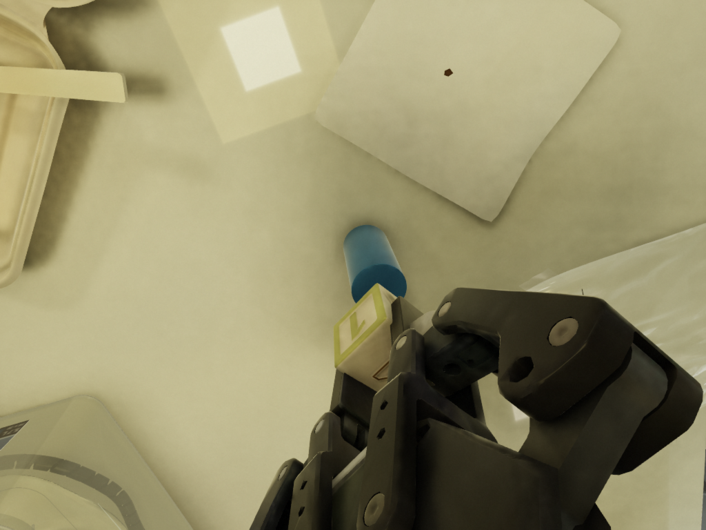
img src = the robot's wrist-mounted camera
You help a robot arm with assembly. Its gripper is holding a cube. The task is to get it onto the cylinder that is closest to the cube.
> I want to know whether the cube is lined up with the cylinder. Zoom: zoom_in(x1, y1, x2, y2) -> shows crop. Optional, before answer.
zoom_in(310, 220, 480, 390)
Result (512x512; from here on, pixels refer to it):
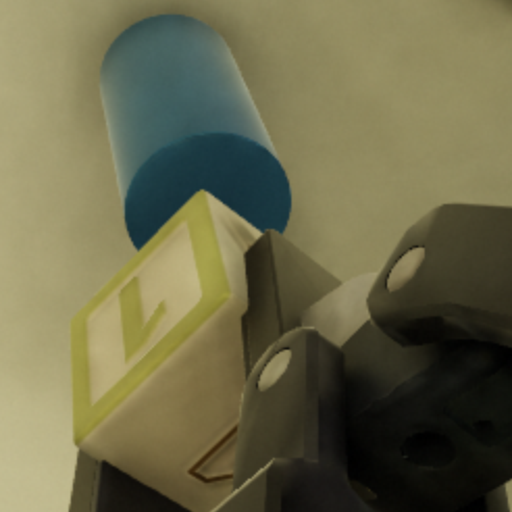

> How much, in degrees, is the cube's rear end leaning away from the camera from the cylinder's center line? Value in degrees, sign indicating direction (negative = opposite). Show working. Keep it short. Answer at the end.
If it were straight, the cube would be seen about 34° from end-on
It's seen about 33° from end-on
Its rear end leans 34 - 33 = 1° toward the camera, so its leading end points away from the camera
Answer: -1

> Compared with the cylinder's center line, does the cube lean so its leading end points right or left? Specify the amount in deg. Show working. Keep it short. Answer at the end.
Leading end at (209,309)
20 mm back along its center line: (228,388)
If it were straight, that would be at (231,389)
The difference has a component of 2.9 px left
At about 7.42 px/mm, that's 2.9 / 7.42 = 0.4 mm
Its rear end leans asin(0.4 / 20) = 1° that way, so its leading end points right
Answer: Right, 1°
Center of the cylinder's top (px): (209,209)
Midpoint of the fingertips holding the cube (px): (230,366)
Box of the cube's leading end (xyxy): [66, 182, 350, 425]
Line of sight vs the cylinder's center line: 30°
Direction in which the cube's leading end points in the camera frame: [-0.07, -0.41, 0.91]
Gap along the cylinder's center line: 30.7 mm
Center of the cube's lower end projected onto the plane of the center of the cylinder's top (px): (182,211)
